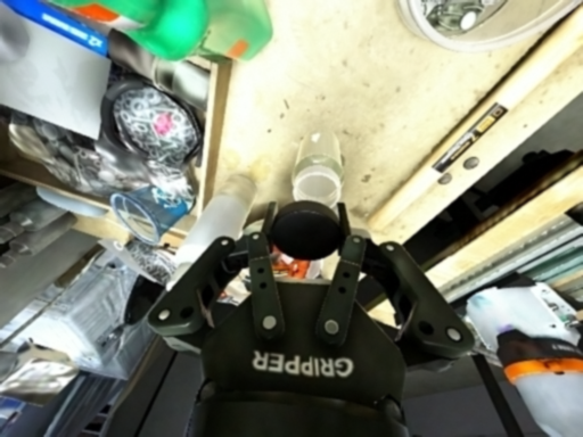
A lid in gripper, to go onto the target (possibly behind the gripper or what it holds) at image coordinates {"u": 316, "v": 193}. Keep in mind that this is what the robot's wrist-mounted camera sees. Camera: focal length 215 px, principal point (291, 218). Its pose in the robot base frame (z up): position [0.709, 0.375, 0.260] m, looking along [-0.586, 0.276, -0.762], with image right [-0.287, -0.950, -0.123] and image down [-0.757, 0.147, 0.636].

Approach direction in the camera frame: [0.12, -0.64, 0.76]
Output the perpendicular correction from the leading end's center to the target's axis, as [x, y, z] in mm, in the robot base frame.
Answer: [5.3, -7.6, 0.0]
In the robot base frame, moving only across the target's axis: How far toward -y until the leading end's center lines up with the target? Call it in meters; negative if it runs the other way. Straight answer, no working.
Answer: 0.008
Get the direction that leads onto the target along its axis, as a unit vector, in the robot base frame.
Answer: [0.00, 0.00, -1.00]
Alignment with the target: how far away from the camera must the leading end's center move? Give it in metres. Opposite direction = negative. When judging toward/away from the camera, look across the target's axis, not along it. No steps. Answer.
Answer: -0.007
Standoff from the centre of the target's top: 0.036 m
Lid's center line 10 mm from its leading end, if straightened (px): (305, 237)
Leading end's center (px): (306, 227)
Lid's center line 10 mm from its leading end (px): (305, 237)
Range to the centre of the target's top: 18.5 cm
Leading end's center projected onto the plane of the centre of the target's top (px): (309, 200)
